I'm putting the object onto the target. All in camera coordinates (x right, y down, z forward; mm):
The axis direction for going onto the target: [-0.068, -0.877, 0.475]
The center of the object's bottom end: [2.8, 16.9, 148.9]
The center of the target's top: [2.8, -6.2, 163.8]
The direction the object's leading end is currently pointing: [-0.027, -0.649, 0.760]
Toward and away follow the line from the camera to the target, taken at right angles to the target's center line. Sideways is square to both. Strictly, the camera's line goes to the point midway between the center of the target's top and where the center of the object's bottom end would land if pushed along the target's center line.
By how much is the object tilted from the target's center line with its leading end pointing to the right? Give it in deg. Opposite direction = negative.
1

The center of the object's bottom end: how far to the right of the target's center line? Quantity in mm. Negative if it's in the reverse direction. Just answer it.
-1.7

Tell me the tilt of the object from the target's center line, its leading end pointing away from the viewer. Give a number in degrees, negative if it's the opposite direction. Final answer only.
21

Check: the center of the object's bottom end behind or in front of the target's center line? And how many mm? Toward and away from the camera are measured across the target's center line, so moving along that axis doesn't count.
In front, 2.2 mm
